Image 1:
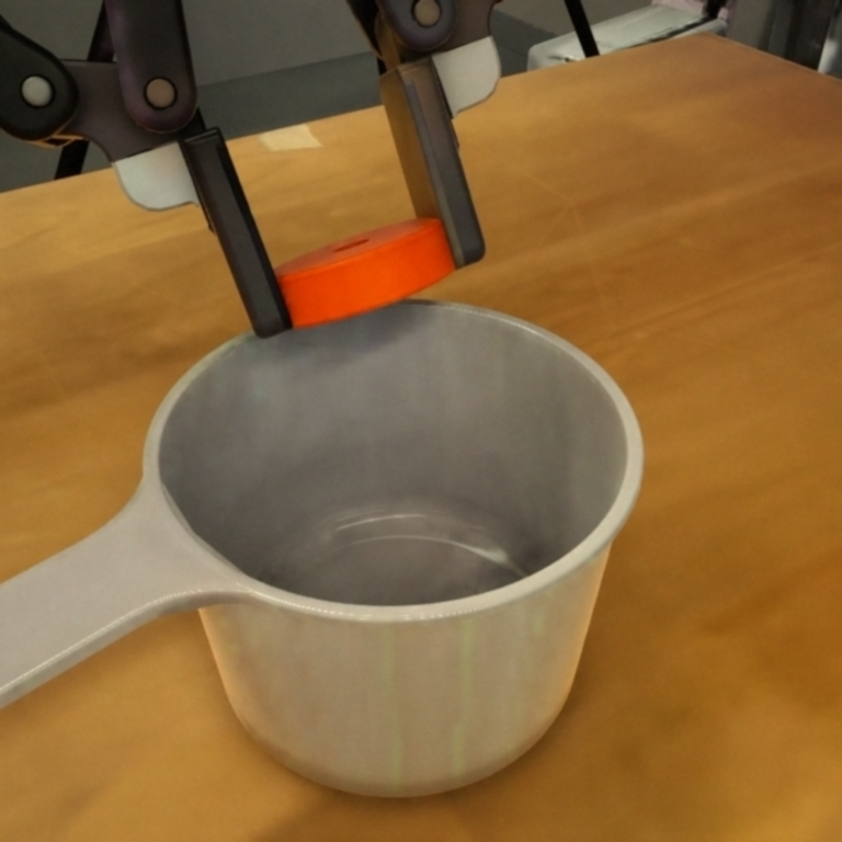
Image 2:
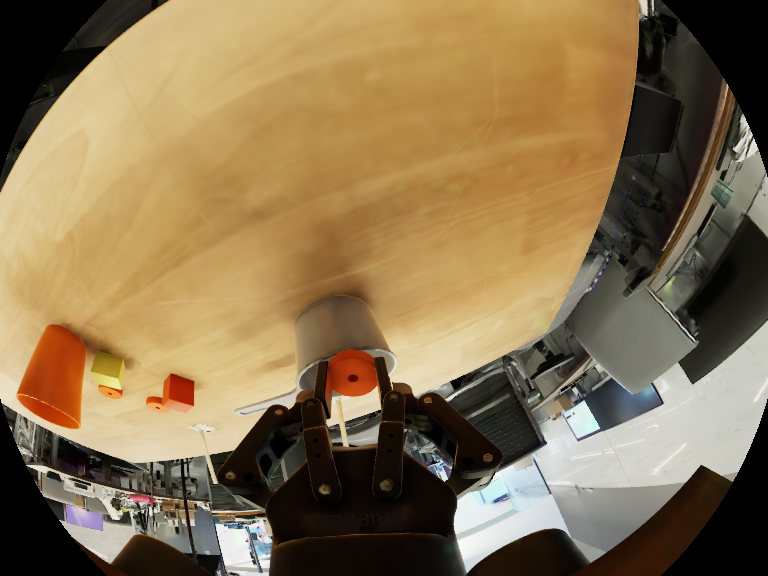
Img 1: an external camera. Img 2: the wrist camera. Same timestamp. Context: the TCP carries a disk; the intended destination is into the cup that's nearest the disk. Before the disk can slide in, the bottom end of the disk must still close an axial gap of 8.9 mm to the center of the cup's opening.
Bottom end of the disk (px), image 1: (368, 295)
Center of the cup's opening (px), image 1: (394, 426)
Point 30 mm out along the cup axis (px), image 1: (390, 277)
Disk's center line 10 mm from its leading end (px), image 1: (351, 245)
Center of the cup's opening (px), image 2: (347, 377)
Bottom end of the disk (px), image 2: (353, 369)
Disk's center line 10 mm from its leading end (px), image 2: (353, 378)
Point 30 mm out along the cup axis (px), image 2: (357, 410)
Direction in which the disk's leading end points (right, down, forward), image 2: [-0.11, -0.39, 0.92]
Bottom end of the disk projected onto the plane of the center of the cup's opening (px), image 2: (349, 359)
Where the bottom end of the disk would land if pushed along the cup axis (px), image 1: (370, 333)
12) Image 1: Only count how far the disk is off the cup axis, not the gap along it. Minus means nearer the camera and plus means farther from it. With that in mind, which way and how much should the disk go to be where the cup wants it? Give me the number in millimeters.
-30 mm
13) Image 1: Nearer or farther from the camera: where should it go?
nearer
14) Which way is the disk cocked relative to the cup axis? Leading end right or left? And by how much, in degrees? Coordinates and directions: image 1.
Right, 17 deg
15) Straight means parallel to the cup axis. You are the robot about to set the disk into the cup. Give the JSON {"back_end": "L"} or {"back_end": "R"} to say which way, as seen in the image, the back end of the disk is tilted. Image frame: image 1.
{"back_end": "L"}
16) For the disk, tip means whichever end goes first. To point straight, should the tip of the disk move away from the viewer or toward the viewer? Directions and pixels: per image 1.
away
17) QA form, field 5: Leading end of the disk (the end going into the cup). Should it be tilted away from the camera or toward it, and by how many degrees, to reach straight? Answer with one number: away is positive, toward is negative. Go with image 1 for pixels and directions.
22°
